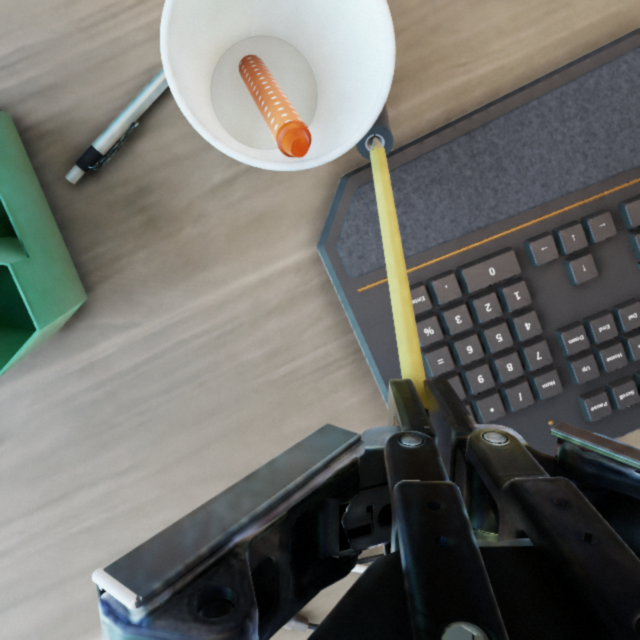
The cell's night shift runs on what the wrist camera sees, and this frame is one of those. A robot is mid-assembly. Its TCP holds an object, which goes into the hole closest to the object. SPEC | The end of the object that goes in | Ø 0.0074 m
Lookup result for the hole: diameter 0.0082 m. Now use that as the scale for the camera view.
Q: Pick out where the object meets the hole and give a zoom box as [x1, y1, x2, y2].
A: [320, 70, 420, 170]
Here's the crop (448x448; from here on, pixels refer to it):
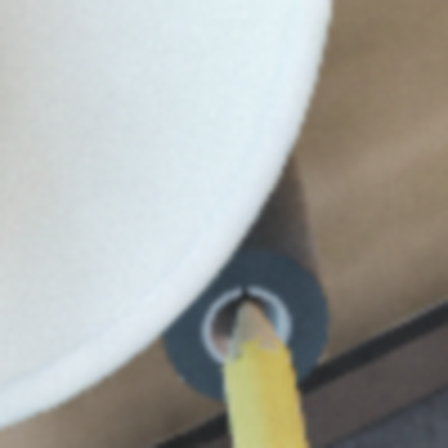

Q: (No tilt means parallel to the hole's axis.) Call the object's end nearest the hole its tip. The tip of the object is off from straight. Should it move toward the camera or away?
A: away

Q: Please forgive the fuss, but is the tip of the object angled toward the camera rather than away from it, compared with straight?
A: Yes

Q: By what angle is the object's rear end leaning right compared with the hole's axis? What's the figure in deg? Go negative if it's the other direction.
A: 0

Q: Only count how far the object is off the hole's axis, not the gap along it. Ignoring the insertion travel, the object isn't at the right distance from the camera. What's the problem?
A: It's too close to the camera.
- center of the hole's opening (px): (246, 329)
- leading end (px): (245, 290)
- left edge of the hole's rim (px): (209, 336)
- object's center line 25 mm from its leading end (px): (266, 419)
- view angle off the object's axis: 30°
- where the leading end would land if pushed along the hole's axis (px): (241, 266)
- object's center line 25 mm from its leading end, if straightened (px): (263, 407)
